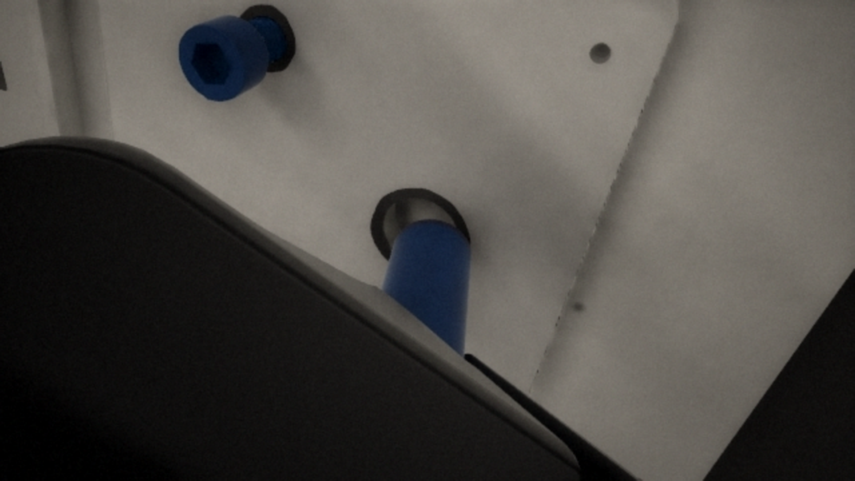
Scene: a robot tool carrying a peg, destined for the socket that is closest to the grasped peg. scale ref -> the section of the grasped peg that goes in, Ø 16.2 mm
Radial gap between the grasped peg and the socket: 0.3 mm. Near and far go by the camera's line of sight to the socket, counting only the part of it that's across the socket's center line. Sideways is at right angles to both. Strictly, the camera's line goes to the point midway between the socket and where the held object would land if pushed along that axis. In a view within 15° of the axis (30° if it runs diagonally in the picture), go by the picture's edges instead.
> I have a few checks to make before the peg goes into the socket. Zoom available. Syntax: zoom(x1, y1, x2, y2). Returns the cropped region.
zoom(310, 140, 530, 360)
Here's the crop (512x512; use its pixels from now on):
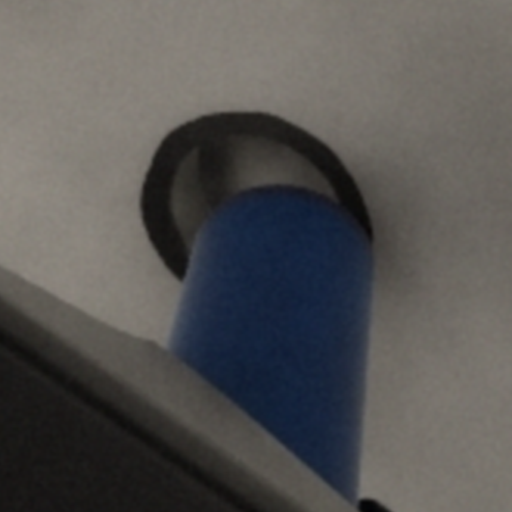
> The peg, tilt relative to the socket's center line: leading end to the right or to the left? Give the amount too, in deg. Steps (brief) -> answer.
Leading end at (284, 262)
20 mm back along its center line: (259, 400)
If it were straight, that would be at (206, 394)
The difference has a component of 47.4 px to the right
At about 12.99 px/mm, that's 47.4 / 12.99 = 3.6 mm
Its back end leans asin(3.6 / 20) = 10° that way, so its leading end points to the left
=> 10° left
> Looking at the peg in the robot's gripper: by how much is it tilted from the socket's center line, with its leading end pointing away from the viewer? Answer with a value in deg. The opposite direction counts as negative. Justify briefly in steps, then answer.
Leading end at (284, 262)
20 mm back along its center line: (259, 400)
If it were straight, that would be at (206, 394)
The difference has a component of 19.1 px toward the viewer
At about 9.79 px/mm, that's 19.1 / 9.79 = 2.0 mm
Its back end leans asin(2.0 / 20) = 6° that way, so its leading end points away from the viewer
=> 6
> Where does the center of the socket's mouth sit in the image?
(255, 219)
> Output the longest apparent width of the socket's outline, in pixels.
188
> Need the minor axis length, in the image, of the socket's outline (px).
153
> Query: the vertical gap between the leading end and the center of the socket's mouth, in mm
4.2
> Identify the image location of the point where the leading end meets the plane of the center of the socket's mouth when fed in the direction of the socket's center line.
(297, 238)
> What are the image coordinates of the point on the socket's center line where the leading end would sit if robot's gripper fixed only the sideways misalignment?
(240, 243)
